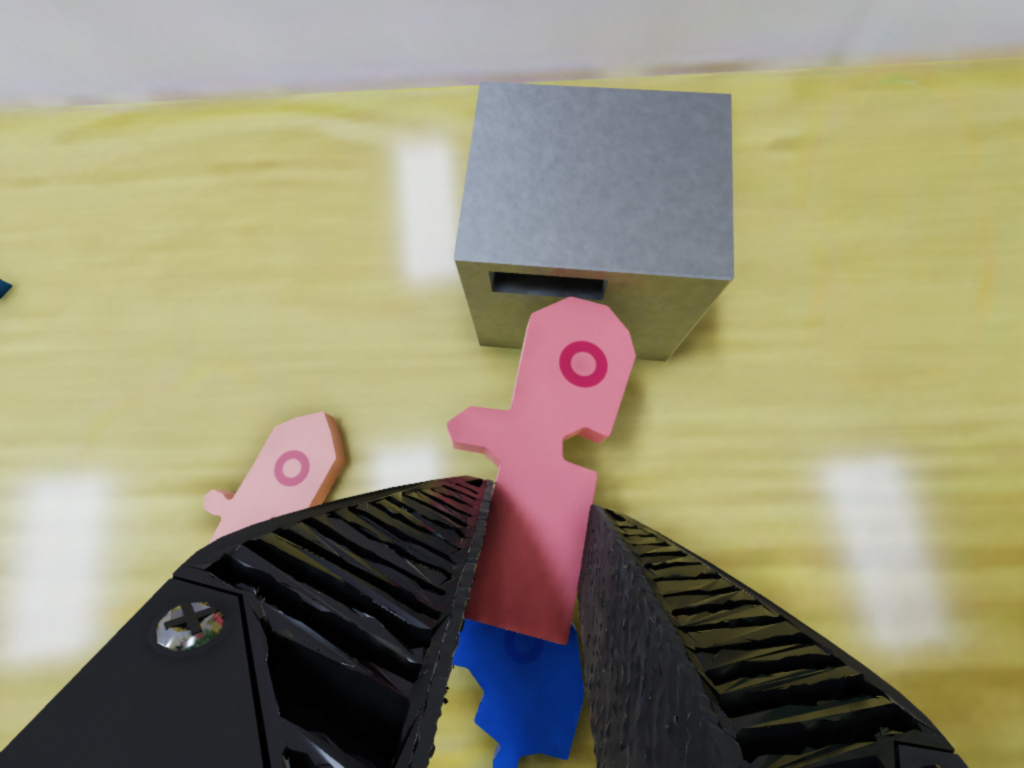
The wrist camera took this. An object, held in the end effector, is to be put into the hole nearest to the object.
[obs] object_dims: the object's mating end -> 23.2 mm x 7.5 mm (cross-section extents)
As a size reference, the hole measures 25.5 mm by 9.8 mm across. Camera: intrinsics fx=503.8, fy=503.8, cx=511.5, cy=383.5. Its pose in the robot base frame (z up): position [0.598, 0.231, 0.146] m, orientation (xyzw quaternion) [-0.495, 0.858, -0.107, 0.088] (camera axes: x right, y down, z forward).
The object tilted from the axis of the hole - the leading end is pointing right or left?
right
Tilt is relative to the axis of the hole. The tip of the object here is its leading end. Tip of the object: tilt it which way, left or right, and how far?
9° to the left
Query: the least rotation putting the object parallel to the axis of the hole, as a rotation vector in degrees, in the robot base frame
[-2, -3, 9]
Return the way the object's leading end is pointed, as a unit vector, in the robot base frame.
[0.71, -0.70, -0.06]
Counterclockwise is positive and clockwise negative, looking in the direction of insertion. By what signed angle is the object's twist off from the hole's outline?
-8°
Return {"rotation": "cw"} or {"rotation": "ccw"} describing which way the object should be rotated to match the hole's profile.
{"rotation": "ccw"}
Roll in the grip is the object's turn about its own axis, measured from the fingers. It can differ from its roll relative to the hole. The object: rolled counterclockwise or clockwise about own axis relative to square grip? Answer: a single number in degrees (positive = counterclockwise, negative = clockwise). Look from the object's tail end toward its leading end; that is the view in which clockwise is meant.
0
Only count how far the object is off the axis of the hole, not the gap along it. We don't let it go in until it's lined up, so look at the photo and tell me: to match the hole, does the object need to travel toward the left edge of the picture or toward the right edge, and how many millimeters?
Toward the left edge, 9.0 mm
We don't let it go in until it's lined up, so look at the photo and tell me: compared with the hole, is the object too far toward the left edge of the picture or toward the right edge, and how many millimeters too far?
Toward the right edge, 9.0 mm
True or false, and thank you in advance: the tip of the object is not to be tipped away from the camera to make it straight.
True
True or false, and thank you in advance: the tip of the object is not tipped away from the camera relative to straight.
False
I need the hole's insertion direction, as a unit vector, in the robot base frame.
[0.81, -0.58, 0.00]
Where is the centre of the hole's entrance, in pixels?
(547,286)
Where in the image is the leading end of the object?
(586,308)
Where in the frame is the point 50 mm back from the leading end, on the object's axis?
(530,539)
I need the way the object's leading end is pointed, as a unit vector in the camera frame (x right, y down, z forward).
[0.26, -0.91, 0.31]
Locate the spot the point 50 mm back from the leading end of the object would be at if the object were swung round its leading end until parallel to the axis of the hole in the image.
(569,547)
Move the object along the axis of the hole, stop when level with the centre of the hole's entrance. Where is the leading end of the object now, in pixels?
(587,289)
